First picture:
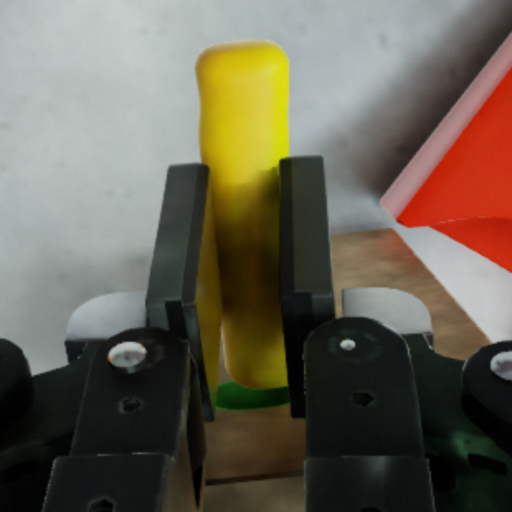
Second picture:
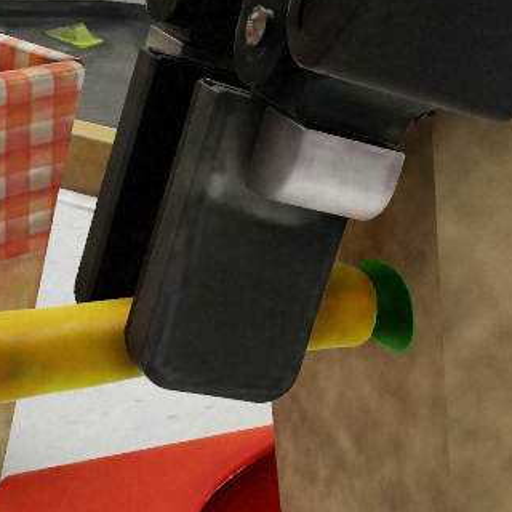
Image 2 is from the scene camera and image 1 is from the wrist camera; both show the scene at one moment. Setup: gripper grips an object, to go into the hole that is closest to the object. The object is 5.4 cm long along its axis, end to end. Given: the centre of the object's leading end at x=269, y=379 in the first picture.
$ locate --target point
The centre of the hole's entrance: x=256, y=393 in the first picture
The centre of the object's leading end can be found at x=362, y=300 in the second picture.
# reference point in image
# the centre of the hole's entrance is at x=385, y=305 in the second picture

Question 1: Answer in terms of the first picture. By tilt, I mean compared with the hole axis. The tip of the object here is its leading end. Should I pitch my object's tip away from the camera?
No.
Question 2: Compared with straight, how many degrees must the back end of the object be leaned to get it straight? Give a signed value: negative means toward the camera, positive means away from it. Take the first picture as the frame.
+2.9°
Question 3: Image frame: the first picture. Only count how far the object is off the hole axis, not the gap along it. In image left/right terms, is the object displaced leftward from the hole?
No
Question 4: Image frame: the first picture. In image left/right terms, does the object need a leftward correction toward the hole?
Yes
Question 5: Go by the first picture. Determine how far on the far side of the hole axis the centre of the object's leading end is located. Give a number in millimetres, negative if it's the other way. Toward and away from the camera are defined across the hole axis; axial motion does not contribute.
-1
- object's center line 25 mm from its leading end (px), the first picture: x=256, y=230
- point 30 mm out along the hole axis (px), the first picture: x=238, y=211
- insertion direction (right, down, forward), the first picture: [0.11, 0.98, 0.17]
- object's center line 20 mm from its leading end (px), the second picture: x=228, y=319
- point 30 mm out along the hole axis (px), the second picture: x=181, y=347
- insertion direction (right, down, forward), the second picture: [0.80, -0.22, 0.56]
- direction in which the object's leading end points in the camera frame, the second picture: [0.80, -0.17, 0.58]
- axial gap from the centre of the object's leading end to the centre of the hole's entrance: 2 mm
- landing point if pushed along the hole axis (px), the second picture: x=376, y=297
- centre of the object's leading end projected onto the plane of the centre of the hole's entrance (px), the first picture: x=270, y=393
